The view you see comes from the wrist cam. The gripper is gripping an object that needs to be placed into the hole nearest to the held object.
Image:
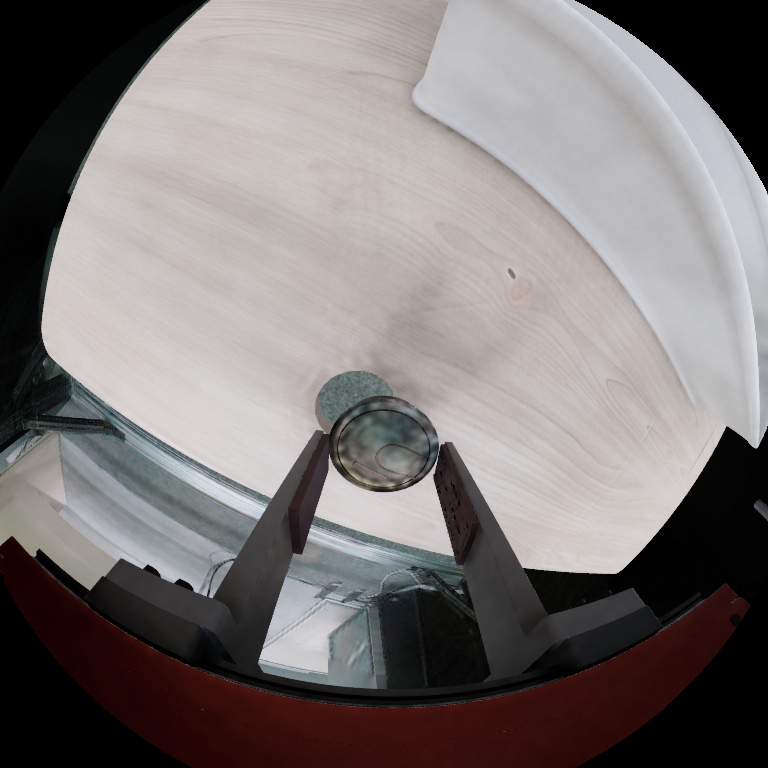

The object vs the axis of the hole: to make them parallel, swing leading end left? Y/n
Yes
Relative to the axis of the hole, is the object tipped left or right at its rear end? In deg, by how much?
Left, 7°
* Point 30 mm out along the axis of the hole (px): (357, 438)
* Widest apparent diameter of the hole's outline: 82 px
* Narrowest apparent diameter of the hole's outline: 73 px
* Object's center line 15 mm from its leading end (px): (382, 452)
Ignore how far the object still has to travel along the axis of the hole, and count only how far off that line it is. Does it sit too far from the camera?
Yes.
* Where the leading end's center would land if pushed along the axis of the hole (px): (379, 415)
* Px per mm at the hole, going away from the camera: 1.7
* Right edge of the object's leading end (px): (427, 432)
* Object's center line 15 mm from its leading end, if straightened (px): (386, 453)
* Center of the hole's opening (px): (356, 410)
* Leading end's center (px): (383, 435)
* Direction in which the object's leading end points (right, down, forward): [0.01, -0.34, 0.94]
